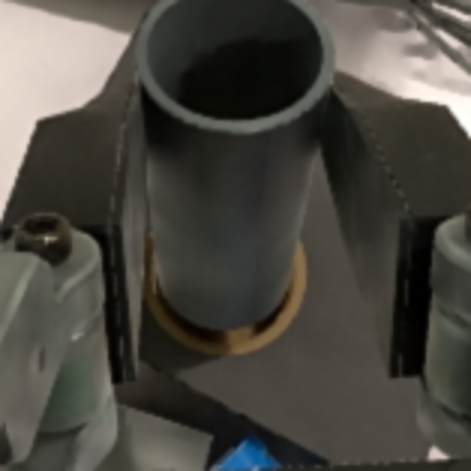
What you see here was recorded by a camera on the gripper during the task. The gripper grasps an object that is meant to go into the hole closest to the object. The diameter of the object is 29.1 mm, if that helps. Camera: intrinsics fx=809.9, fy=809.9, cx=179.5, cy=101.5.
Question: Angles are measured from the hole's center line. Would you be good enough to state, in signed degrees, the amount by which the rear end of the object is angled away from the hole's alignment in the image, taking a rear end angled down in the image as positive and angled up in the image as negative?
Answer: -17°

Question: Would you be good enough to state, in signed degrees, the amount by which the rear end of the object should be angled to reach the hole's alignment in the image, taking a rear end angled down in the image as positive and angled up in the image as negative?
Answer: +17°
